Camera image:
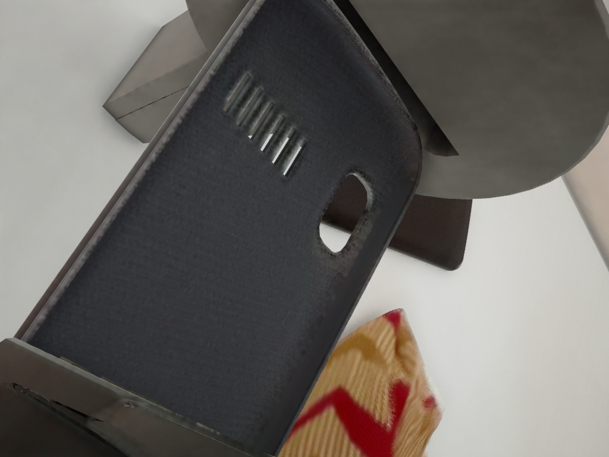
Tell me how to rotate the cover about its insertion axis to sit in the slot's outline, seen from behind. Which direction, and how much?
Counterclockwise, 5 degrees

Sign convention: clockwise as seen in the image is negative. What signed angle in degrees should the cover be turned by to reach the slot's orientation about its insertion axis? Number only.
5

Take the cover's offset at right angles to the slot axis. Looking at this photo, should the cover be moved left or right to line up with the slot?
It should be moved right.

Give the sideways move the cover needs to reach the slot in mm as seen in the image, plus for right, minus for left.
+1.6 mm

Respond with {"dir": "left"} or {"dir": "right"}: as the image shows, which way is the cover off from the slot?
{"dir": "left"}

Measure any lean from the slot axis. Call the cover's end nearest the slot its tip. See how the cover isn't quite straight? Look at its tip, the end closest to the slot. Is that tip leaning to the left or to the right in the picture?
Right

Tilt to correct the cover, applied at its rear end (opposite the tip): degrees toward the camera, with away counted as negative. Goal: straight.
5°

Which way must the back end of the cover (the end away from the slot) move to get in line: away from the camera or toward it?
Toward it

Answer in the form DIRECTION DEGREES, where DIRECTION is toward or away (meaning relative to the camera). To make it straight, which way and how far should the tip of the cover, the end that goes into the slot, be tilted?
away 5
